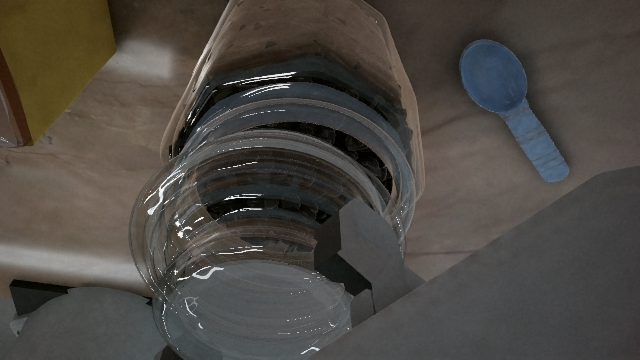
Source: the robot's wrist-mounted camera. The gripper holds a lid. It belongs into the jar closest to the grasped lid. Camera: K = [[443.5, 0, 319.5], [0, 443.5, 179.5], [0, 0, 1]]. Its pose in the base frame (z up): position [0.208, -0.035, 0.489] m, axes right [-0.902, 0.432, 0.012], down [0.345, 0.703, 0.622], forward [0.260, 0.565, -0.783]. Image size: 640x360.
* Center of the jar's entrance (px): [293, 215]
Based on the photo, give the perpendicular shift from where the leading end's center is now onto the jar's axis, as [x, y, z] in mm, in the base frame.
[-5.4, 5.7, 0.0]
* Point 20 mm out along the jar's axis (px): [292, 253]
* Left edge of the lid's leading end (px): [163, 215]
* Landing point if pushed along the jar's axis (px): [274, 210]
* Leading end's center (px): [273, 223]
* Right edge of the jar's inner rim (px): [400, 222]
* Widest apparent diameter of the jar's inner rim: 219 px
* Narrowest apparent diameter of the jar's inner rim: 161 px
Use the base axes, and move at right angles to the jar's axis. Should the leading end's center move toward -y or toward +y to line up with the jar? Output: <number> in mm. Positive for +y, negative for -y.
5.7
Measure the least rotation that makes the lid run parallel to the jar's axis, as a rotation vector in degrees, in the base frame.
[-4, 2, 0]
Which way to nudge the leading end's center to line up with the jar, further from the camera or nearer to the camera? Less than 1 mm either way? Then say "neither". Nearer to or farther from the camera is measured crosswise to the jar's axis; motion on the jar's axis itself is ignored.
Further
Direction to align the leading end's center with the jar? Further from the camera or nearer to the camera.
Further
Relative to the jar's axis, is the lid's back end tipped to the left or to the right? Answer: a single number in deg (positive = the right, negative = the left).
-1
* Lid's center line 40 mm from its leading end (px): [262, 308]
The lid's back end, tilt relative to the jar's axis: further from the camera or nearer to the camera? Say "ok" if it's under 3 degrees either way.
Nearer
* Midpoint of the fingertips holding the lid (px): [264, 289]
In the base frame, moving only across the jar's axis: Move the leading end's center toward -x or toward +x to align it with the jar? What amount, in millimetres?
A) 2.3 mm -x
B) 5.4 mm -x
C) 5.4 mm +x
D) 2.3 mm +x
B
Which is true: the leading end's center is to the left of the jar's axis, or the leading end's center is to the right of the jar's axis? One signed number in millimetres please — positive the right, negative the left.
-7.6
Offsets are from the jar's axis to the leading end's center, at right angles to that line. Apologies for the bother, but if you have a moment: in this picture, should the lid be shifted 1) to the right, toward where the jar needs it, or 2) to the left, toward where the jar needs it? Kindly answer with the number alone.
1
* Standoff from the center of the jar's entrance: 7.4 mm
